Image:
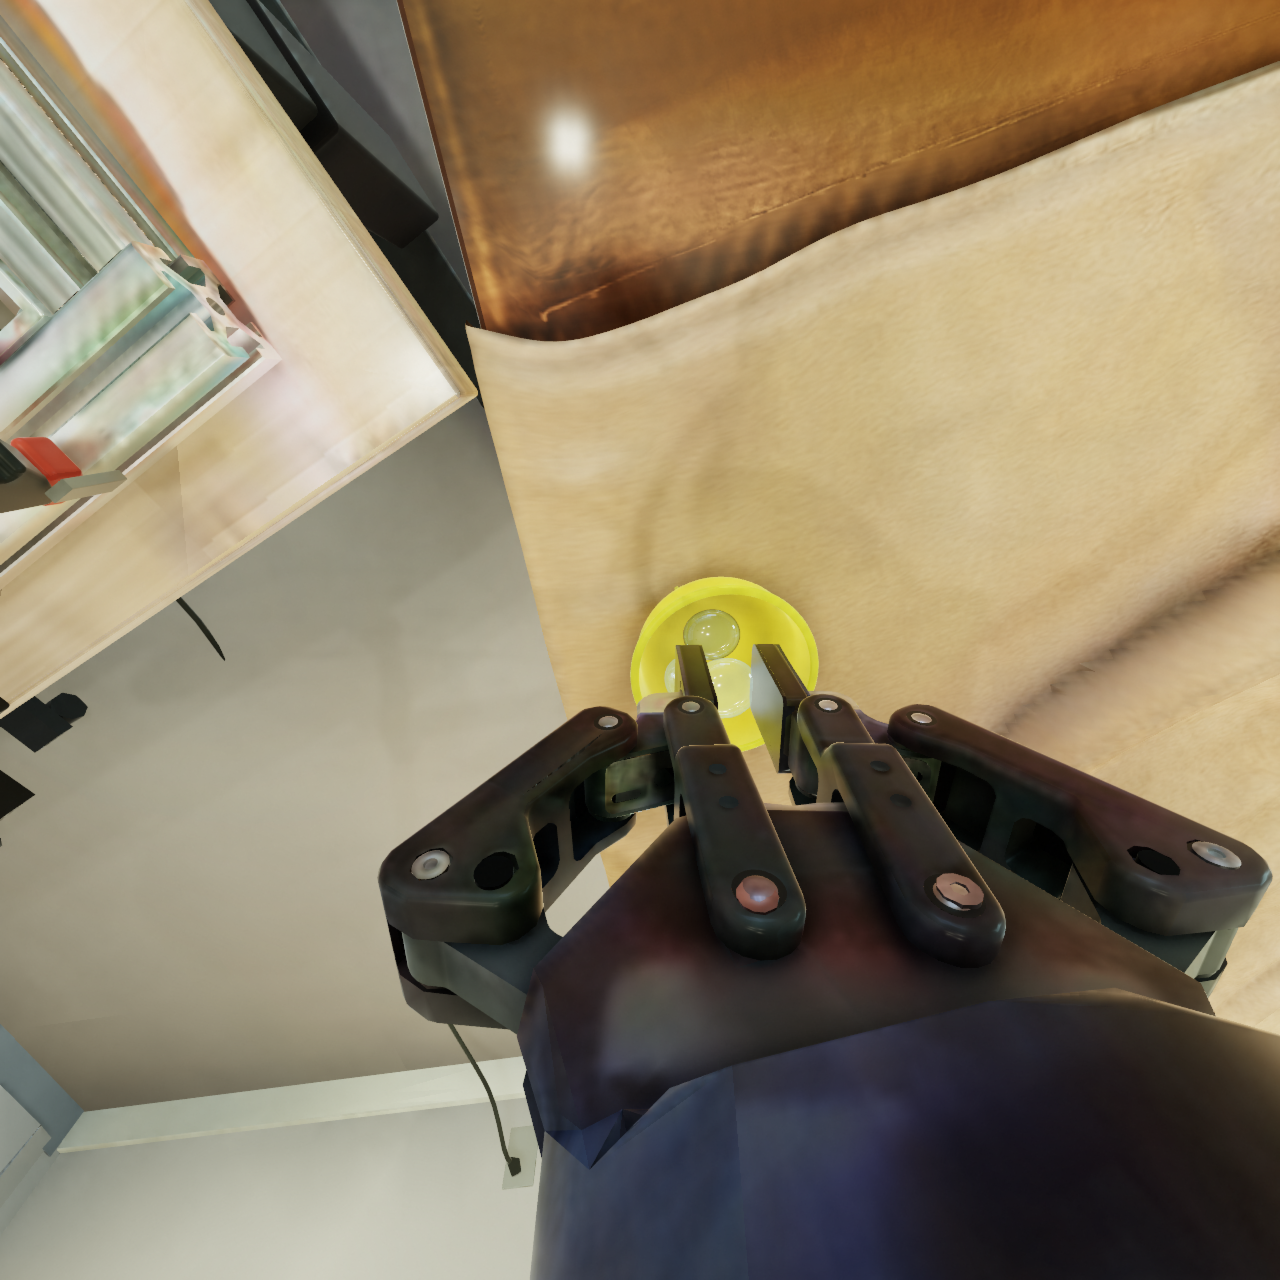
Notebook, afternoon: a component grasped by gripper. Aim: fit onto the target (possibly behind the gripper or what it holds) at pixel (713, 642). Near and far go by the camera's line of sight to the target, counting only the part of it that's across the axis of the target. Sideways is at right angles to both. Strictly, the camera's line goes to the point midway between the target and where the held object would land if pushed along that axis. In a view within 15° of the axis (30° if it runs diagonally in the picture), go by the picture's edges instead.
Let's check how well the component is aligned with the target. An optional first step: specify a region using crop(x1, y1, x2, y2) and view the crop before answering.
crop(670, 620, 790, 740)
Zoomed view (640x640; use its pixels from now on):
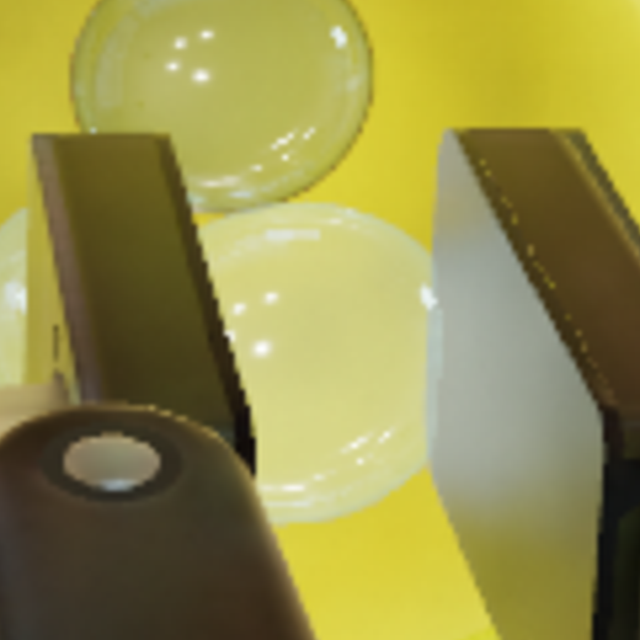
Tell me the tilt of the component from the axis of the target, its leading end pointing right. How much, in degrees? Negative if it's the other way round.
0
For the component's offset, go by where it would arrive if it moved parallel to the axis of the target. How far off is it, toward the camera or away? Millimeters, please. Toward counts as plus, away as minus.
-2.7 mm
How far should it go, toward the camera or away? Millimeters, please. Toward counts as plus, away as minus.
+2.7 mm
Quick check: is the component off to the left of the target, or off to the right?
It's off to the left.
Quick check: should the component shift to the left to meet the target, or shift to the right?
It should shift to the right.
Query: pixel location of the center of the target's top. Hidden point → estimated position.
(234, 118)
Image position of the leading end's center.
(283, 344)
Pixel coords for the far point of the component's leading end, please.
(332, 483)
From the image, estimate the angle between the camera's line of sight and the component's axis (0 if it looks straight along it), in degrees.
30 deg
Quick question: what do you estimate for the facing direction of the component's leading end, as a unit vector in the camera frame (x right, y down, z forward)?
[-0.03, -0.40, 0.92]
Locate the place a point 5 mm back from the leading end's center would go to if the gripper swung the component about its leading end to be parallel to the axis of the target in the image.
(297, 385)
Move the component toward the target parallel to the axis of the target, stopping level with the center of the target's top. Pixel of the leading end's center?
(220, 162)
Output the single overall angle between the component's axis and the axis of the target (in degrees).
0 deg
